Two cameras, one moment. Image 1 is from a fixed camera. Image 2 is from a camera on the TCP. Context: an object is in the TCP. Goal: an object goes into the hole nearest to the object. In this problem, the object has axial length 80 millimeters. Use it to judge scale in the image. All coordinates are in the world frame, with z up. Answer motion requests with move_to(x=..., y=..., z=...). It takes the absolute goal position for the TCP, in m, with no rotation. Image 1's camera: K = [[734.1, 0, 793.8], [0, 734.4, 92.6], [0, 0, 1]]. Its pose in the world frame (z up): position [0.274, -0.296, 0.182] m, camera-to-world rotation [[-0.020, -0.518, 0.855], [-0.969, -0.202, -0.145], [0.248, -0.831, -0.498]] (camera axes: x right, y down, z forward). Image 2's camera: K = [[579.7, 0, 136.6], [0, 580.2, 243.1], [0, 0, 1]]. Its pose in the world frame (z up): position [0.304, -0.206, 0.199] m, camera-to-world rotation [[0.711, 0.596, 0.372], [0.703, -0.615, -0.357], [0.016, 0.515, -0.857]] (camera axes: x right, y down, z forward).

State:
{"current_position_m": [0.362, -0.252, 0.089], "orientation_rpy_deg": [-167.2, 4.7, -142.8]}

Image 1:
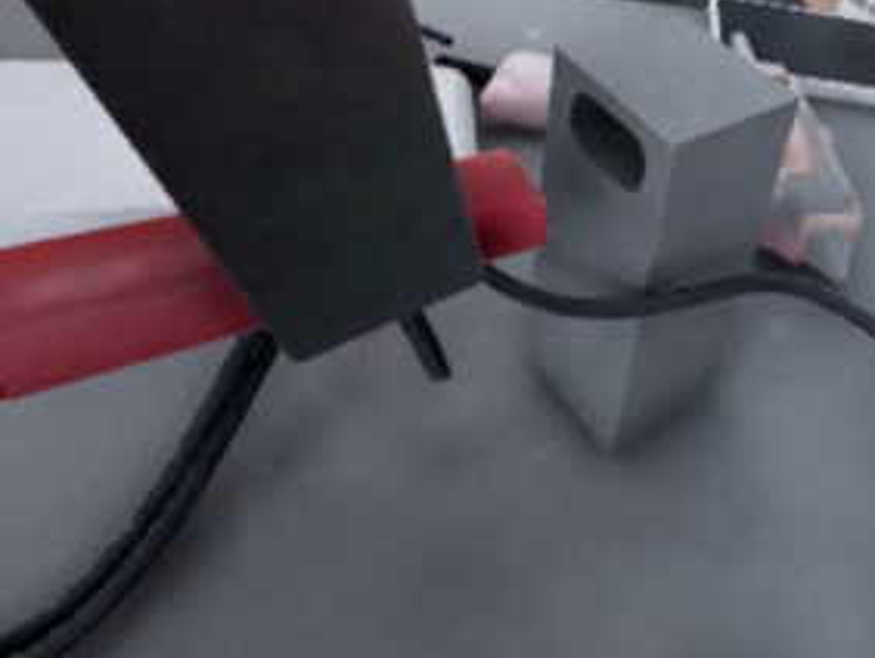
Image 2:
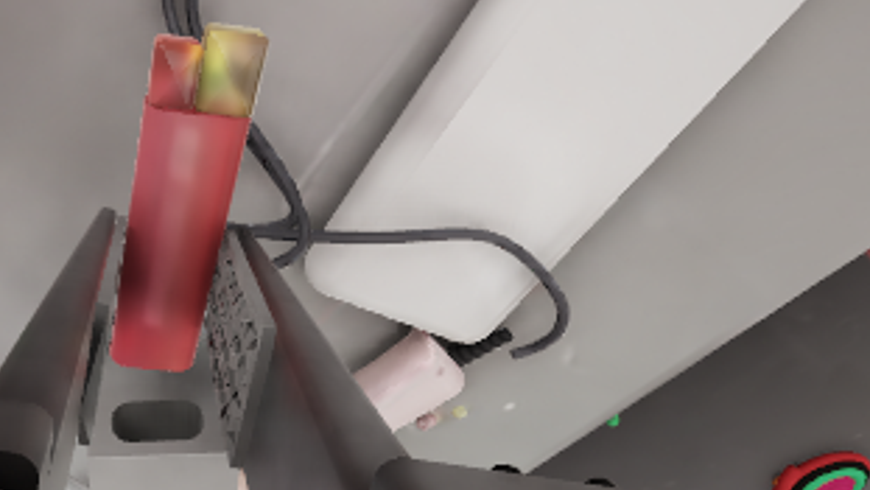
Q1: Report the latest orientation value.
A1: [-167.2, 4.7, -142.8]
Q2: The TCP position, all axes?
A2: [0.362, -0.252, 0.089]
